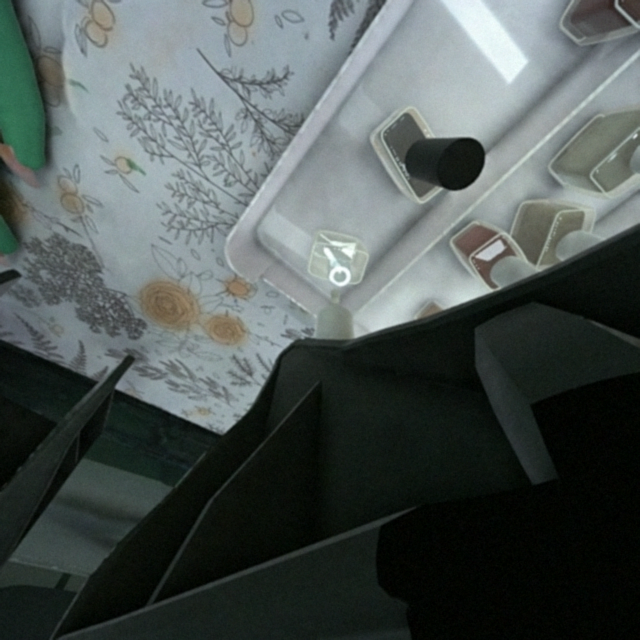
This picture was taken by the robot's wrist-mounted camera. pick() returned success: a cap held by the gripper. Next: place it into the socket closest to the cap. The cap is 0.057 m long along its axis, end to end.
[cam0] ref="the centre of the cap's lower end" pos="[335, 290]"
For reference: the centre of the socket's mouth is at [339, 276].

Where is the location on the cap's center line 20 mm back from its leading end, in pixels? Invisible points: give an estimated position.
[335, 312]
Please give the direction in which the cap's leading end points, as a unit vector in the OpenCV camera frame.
[0.06, -0.56, 0.83]
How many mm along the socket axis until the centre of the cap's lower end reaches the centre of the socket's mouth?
3.0 mm
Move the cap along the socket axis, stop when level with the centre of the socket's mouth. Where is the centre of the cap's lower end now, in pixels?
[335, 287]
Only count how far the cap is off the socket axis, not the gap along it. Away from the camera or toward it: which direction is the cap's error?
Away from the camera.
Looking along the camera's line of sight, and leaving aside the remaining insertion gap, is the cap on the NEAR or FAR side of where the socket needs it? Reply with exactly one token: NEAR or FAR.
FAR
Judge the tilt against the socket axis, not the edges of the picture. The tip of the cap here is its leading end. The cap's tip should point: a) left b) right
a
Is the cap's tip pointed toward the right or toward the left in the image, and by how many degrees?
Toward the right, 3.3°
